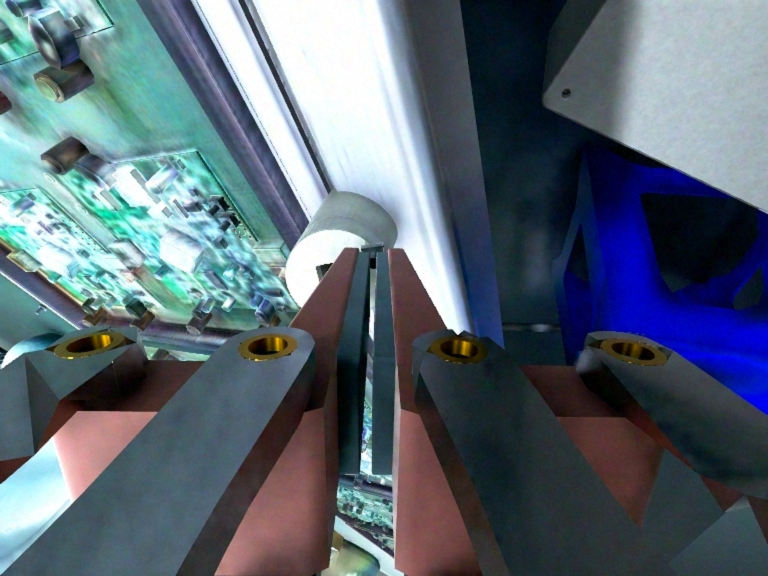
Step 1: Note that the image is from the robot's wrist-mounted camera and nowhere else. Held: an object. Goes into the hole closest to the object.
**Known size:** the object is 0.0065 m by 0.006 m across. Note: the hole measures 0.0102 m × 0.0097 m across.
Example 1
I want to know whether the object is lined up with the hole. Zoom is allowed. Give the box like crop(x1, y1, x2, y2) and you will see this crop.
crop(280, 160, 460, 340)
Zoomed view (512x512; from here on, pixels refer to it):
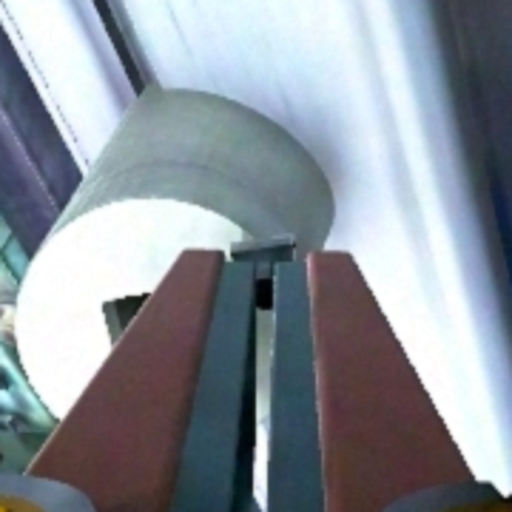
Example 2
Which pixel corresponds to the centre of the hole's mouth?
(157, 335)
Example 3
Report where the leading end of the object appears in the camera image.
(267, 262)
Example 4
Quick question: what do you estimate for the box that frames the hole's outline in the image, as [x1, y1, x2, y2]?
[99, 285, 214, 384]
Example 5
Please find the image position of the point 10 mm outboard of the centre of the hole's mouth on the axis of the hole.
(147, 373)
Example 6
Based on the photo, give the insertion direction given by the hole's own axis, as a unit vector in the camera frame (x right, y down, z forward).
[-0.01, -0.40, 0.92]
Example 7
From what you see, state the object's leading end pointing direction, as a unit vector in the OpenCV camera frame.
[-0.01, -0.36, 0.93]
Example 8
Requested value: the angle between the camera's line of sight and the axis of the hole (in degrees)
23
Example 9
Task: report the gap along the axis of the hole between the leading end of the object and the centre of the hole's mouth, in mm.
1.1
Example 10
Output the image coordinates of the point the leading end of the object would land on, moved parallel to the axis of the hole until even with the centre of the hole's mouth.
(267, 259)
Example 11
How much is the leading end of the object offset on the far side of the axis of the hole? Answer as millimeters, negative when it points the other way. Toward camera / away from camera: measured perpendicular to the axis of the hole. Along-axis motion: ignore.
-10.6
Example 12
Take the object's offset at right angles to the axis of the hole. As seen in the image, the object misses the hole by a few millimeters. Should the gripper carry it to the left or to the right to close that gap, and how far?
To the left, 9.8 mm
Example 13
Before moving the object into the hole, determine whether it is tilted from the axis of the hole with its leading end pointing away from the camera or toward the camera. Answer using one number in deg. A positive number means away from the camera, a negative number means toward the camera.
2
